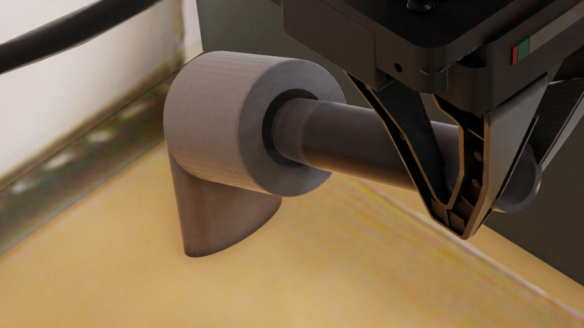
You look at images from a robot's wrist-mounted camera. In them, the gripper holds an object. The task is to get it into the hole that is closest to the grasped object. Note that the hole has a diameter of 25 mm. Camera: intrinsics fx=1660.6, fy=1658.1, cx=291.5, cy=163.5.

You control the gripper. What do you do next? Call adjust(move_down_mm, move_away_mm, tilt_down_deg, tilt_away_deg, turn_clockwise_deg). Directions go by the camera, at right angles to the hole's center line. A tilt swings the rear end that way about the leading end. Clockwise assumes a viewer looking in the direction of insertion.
adjust(0.0, -0.1, -2, -1, 0)

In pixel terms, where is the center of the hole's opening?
[294, 128]

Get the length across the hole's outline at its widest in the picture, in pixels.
81 px

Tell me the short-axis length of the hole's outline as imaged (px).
65 px

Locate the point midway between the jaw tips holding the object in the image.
[475, 198]

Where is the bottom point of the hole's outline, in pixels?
[288, 168]

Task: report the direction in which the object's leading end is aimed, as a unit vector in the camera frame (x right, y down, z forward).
[-0.59, -0.15, 0.79]

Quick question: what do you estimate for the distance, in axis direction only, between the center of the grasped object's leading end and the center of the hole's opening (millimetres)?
0.8 mm

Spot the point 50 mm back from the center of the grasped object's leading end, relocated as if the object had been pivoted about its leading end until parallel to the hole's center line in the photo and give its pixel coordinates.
[398, 145]

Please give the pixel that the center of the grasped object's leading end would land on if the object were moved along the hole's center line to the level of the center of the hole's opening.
[295, 128]
